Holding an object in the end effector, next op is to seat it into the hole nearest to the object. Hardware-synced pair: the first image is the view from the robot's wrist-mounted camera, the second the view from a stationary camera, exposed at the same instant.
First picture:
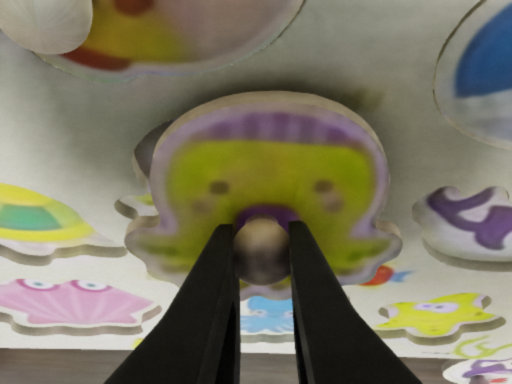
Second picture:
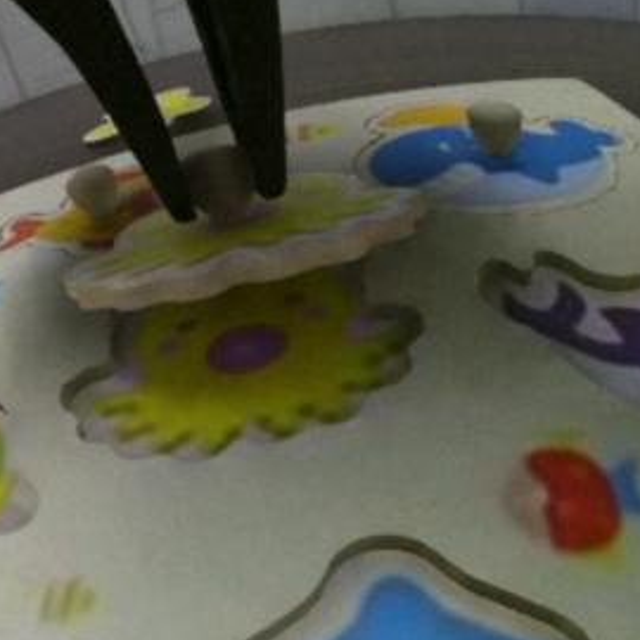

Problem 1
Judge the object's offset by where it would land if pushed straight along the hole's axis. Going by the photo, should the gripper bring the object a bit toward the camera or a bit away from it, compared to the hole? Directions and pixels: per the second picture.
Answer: A bit toward the camera, 10.6 mm.
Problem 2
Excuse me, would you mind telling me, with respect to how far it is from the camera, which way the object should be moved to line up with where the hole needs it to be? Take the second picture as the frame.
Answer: Nearer the camera
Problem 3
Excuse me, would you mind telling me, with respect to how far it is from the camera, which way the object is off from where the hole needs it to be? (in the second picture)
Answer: Too far from the camera
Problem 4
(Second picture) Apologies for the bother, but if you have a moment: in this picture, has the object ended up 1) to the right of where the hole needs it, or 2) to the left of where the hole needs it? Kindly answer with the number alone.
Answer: 1
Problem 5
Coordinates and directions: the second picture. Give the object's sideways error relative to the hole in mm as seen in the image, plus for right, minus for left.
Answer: +5.6 mm
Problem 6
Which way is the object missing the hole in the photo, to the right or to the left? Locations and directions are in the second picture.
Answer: It's missing it to the right.
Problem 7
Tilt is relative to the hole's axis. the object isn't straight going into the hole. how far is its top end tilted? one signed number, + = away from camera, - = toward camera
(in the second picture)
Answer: +14.5°
